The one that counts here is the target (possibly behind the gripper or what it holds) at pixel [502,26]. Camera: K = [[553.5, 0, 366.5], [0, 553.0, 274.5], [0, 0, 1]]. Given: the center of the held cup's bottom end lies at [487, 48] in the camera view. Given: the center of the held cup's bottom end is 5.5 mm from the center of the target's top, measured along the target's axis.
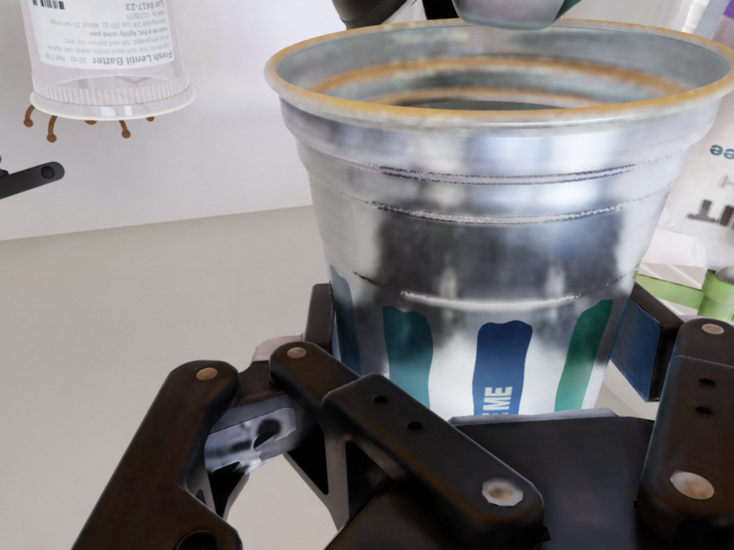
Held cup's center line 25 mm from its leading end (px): [479, 159]
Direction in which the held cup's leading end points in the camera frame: [-0.04, -0.84, -0.53]
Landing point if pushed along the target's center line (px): [492, 20]
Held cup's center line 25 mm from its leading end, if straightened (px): [467, 157]
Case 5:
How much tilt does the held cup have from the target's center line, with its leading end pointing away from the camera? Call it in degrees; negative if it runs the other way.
0
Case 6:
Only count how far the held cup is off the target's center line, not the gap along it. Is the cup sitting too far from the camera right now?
Yes
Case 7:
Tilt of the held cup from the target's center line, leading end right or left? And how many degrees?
6° left
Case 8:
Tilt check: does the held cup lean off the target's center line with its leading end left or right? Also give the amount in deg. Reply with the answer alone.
6° left
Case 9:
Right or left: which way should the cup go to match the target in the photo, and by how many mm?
Right, 2.1 mm
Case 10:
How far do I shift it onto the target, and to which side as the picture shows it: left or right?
2.1 mm to the right
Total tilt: 6°
